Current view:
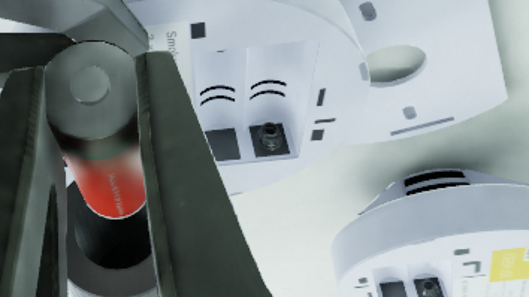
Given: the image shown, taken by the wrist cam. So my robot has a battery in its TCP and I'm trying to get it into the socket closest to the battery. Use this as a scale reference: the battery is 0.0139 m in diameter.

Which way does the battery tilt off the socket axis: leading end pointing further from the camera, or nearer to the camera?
further

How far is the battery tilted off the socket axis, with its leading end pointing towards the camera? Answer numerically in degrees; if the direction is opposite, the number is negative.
-14

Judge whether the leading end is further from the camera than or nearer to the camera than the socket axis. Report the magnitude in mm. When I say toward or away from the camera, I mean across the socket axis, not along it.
4.6 mm further

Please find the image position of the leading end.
(116, 183)

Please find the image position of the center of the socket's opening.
(118, 224)

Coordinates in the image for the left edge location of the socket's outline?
(75, 236)

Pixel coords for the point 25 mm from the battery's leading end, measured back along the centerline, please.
(105, 144)

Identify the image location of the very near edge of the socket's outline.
(128, 267)

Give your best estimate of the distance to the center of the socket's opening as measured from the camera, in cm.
13.1 cm

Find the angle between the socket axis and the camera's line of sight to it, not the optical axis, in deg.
25

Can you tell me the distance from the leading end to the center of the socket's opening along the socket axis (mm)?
8.4

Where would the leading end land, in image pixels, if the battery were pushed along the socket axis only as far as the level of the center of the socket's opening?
(120, 202)
